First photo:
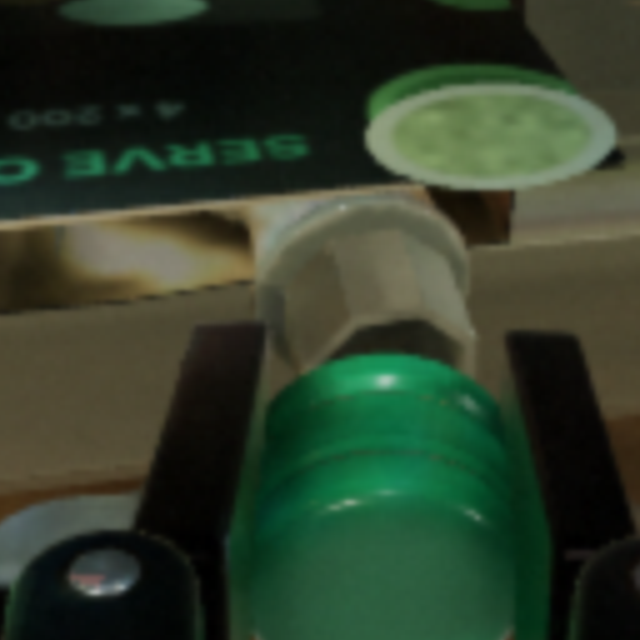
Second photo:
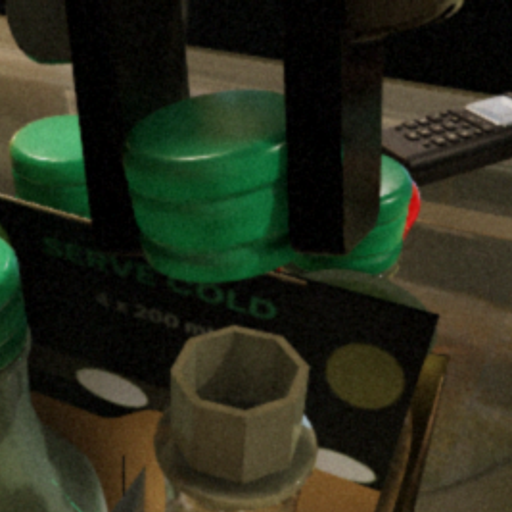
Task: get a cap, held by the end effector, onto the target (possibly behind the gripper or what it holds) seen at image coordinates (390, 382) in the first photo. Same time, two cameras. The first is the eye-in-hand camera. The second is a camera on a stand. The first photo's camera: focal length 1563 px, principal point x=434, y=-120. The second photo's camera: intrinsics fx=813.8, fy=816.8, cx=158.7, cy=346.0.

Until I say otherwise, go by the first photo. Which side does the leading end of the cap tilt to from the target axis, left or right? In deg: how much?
Right, 12.0°
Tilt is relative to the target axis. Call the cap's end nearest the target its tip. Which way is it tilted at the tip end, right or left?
right
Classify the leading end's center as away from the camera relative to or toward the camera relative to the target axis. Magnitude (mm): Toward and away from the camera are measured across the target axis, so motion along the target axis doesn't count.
Toward, 8.3 mm
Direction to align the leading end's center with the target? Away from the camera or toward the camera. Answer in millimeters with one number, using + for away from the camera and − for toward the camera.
8.3
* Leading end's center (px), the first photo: x=381, y=452
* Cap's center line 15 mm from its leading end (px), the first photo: x=381, y=582
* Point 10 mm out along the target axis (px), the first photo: x=411, y=449
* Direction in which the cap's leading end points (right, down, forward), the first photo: [-0.03, -0.42, 0.91]
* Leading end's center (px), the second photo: x=231, y=237
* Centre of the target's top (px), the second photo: x=239, y=368
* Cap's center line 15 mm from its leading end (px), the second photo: x=213, y=137
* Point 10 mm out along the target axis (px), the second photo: x=242, y=314
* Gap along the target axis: 17.2 mm
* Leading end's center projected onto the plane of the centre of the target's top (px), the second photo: x=226, y=331
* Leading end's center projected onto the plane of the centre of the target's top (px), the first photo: x=348, y=333
